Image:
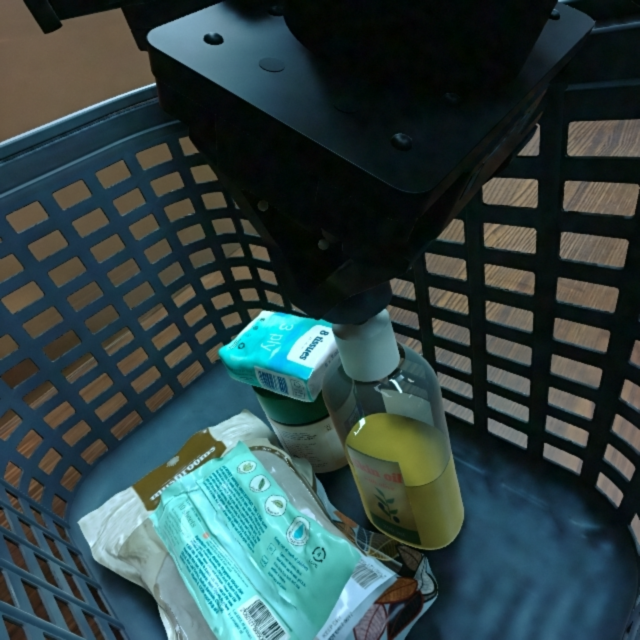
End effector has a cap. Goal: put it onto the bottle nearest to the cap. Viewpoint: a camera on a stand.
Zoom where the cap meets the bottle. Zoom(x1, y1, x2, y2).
zoom(270, 260, 390, 380)
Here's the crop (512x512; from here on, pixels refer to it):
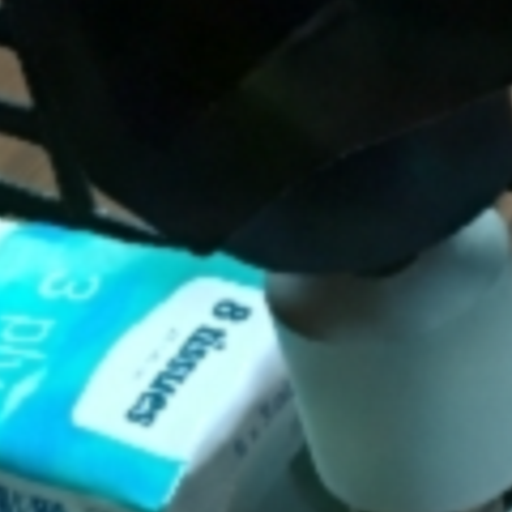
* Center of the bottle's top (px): [381, 254]
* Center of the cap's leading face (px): [358, 170]
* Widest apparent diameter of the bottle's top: 251 px
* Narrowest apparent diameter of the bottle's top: 149 px
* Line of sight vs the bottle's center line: 53.2°
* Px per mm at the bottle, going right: 9.7
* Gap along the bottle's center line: 14.4 mm
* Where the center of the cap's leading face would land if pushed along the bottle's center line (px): [390, 283]
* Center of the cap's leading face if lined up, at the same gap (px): [350, 142]
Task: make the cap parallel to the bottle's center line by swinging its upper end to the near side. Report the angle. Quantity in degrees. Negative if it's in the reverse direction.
0.6
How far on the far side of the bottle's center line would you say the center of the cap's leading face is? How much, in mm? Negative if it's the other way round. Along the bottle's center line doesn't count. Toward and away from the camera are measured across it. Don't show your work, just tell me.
-5.0
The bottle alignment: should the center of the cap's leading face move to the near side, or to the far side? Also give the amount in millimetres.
5.0 mm to the far side
